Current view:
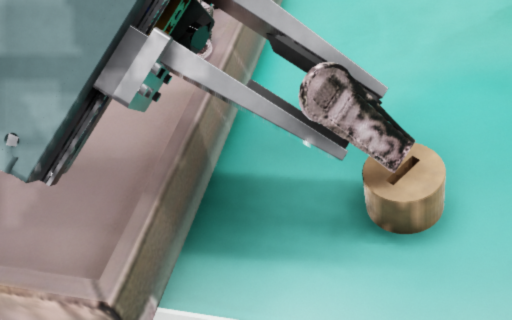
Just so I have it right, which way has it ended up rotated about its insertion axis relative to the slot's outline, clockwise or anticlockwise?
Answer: Clockwise

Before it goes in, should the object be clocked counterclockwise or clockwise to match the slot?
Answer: counterclockwise

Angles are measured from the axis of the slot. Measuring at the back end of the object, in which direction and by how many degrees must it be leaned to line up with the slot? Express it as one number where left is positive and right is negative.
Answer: -29.9°

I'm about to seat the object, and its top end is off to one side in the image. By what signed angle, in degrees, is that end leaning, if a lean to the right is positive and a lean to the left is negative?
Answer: -29.9°

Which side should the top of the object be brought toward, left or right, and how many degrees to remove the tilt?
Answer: Right, 29.9°

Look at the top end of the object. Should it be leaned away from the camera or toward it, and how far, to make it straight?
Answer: Away from the camera, 10.5 degrees

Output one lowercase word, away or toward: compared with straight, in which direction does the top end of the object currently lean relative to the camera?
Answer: toward
